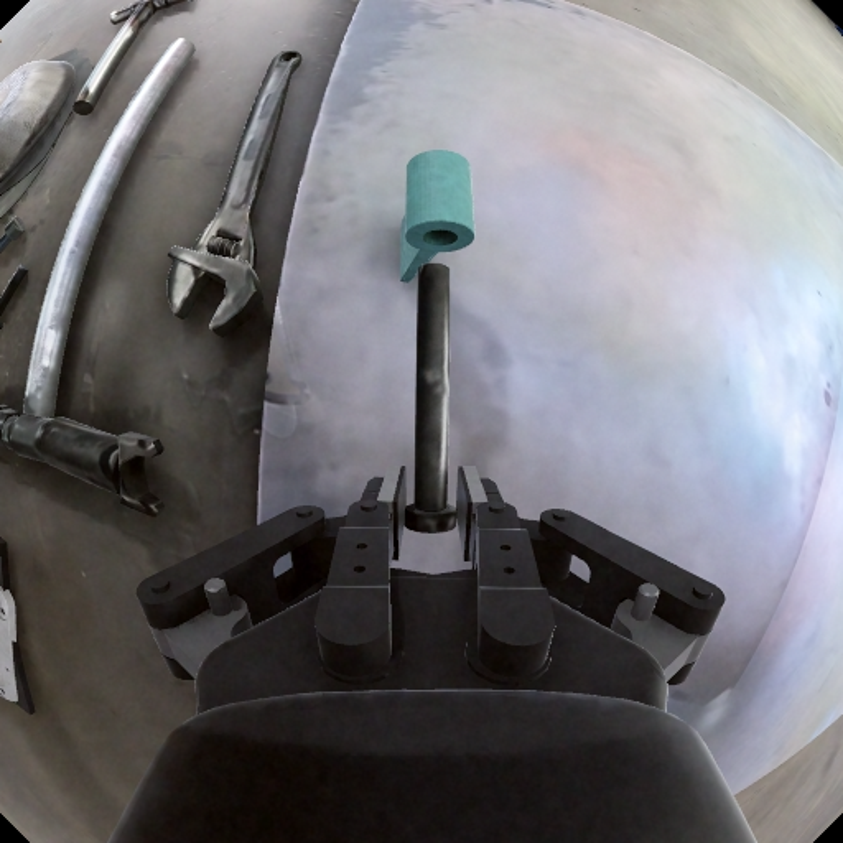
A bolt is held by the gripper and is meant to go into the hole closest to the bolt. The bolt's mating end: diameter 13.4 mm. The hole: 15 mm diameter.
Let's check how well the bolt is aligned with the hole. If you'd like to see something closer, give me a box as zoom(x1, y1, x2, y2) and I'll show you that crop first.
zoom(300, 160, 510, 370)
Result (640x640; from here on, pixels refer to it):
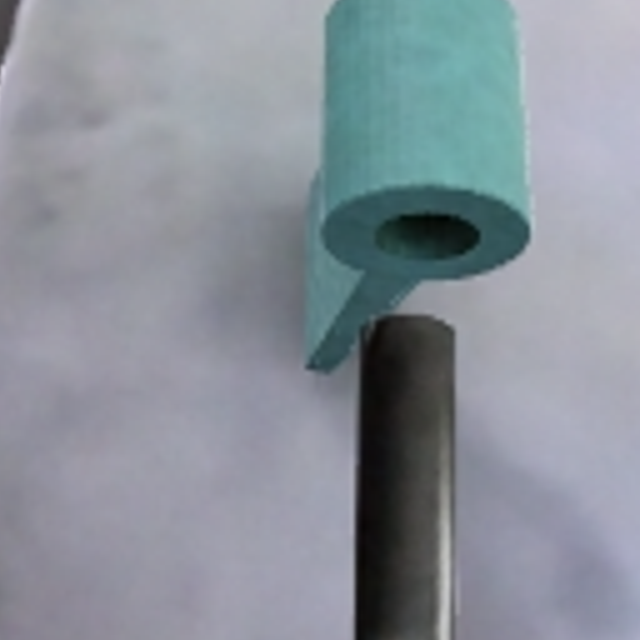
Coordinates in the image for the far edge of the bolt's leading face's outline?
[408, 345]
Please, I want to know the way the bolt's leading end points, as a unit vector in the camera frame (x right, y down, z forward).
[0.01, -1.00, -0.03]
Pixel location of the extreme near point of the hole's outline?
[426, 212]
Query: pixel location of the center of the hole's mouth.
[426, 237]
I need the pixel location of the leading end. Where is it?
[407, 329]
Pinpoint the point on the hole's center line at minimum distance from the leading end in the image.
[428, 334]
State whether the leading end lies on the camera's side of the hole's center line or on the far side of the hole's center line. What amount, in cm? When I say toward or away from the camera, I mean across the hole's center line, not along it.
Camera's side, 0.20 cm
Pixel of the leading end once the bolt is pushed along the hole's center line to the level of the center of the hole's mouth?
[406, 231]
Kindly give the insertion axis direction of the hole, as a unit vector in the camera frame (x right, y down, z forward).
[0.00, -1.00, 0.03]
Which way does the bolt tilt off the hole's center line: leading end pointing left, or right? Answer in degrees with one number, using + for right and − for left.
1
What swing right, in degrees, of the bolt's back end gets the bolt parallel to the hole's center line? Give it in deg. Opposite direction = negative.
1
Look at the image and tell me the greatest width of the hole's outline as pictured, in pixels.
106 px
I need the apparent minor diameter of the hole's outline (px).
48 px
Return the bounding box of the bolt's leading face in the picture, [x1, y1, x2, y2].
[358, 311, 456, 345]
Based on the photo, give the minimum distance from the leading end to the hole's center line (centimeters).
0.35 cm
